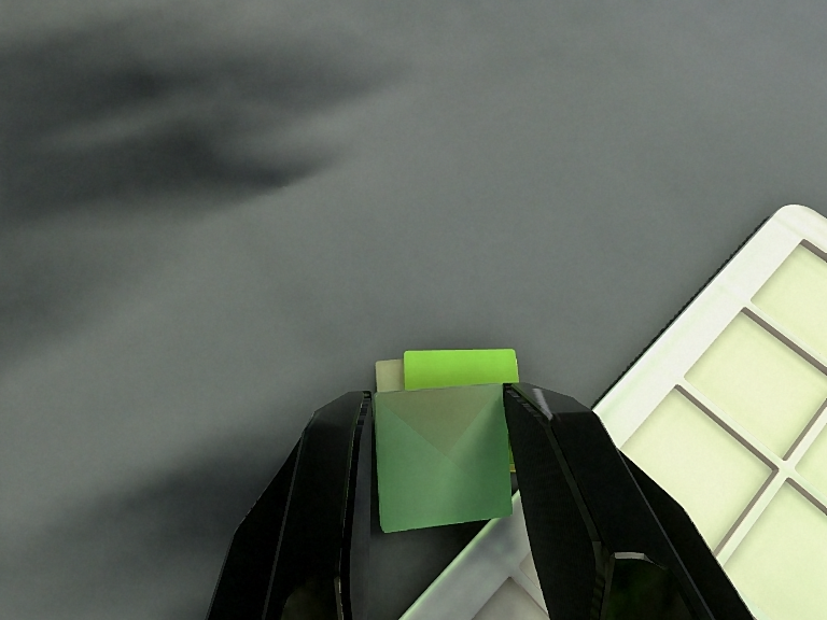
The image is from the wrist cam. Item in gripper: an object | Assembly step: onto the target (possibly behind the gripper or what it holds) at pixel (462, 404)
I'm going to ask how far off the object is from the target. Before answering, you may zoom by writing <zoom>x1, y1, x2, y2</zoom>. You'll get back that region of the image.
<zoom>160, 150, 630, 620</zoom>
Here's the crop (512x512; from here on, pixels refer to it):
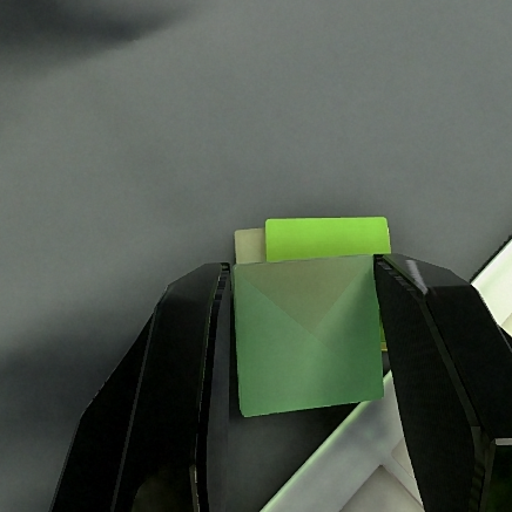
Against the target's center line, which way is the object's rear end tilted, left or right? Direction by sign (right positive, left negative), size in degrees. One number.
11
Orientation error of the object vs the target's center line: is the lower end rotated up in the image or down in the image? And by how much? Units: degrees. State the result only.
Up, 21°
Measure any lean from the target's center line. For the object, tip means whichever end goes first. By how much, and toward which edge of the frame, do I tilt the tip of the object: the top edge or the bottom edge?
21° toward the bottom edge
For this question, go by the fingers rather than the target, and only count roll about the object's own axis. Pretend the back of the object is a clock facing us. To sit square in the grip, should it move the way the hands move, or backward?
It should move the way the hands move, 3°.
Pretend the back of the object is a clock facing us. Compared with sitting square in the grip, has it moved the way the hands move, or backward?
It has moved backward, 3°.
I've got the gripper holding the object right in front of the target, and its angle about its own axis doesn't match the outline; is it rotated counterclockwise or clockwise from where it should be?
It's rotated 4° counterclockwise from where it should be.
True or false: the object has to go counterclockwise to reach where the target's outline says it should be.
False.
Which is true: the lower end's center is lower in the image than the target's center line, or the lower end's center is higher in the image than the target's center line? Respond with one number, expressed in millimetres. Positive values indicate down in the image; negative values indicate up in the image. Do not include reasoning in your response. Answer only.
12
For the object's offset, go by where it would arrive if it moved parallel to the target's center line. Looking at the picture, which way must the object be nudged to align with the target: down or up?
Up
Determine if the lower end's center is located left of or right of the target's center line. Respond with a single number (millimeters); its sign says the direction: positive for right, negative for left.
-6
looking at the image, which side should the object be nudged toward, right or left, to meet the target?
right
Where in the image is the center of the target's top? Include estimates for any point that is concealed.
[329, 277]
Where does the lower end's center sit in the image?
[306, 330]
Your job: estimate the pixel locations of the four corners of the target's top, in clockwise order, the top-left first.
[264, 217], [387, 215], [401, 341], [266, 344]
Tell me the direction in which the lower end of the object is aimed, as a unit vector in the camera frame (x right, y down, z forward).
[-0.20, 0.05, 0.98]
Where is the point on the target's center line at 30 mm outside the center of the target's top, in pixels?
[346, 228]
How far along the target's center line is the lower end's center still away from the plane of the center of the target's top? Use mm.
9 mm
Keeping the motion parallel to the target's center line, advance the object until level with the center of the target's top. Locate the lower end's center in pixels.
[304, 338]
